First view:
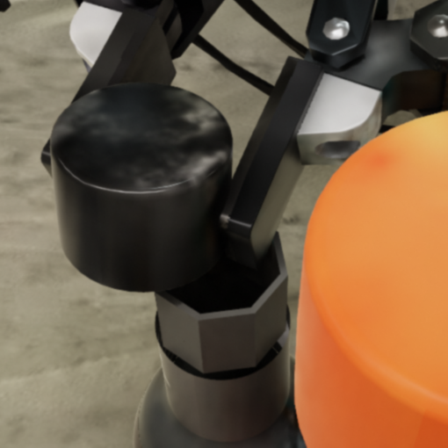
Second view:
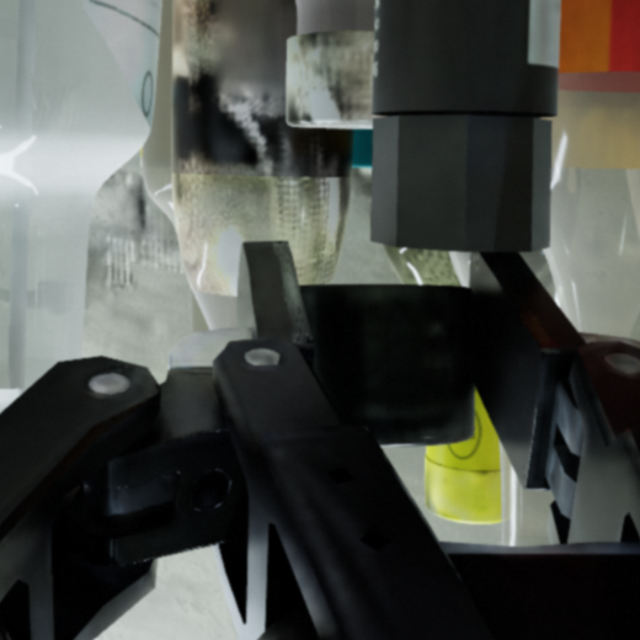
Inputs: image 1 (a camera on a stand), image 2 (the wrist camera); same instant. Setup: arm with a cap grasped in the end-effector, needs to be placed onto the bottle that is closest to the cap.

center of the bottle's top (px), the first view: (217, 261)
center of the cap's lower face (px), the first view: (144, 229)
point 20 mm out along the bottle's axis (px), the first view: (213, 196)
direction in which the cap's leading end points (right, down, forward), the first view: [-0.05, 0.74, 0.67]
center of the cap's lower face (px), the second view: (370, 287)
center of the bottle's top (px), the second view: (458, 244)
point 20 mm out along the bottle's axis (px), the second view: (456, 366)
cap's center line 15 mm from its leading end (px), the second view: (372, 378)
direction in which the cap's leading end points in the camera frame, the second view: [0.00, -0.99, 0.17]
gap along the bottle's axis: 7.8 mm
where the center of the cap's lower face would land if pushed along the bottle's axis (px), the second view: (371, 240)
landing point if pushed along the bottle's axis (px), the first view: (148, 253)
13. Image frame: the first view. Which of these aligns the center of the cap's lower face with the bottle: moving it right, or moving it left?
right
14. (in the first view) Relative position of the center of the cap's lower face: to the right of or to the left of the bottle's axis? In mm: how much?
13.7 mm left
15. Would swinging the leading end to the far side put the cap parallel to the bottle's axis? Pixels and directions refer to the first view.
yes
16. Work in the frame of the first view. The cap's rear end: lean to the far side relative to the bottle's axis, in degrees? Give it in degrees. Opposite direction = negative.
7
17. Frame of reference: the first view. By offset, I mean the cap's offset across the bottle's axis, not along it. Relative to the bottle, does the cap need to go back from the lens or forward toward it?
Forward toward the lens, 3.9 mm.
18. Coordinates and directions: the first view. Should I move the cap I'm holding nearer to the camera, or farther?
I should move it nearer.
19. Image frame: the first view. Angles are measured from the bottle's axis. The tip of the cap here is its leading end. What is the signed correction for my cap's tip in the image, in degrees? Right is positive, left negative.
6°
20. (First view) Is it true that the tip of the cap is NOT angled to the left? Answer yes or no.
no
